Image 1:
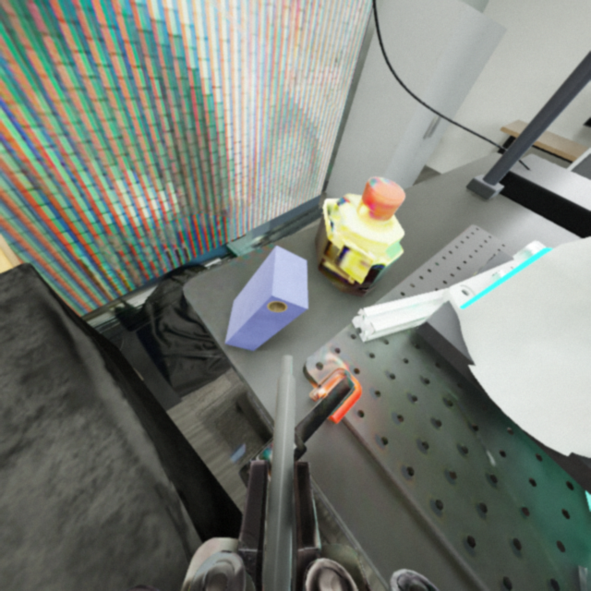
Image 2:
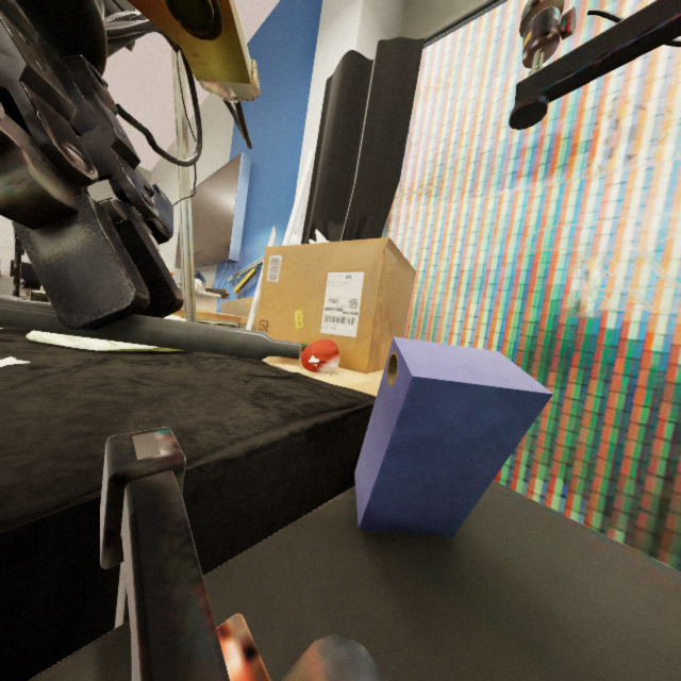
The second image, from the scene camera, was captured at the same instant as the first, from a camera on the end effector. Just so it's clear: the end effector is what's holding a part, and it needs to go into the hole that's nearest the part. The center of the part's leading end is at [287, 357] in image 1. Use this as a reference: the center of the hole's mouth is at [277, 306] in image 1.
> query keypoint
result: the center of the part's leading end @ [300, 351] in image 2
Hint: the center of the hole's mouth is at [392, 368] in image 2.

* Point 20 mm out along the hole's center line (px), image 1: [275, 333]
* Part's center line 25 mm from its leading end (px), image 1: [285, 403]
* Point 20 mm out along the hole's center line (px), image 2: [343, 362]
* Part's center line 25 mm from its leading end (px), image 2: [228, 341]
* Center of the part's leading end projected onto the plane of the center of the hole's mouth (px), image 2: [399, 364]
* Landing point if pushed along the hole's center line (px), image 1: [289, 305]

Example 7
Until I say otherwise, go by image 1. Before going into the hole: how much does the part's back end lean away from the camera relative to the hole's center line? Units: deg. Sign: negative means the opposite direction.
0

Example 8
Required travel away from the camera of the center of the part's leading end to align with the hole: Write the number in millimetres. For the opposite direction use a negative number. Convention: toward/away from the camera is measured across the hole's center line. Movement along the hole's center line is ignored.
2.2

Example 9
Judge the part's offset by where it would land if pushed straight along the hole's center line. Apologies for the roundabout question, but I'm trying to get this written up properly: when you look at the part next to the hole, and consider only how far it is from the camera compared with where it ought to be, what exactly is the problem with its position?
It's too close to the camera

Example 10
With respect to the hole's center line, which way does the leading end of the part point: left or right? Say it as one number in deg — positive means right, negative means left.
1

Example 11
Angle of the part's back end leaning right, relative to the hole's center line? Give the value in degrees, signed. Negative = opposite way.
-1
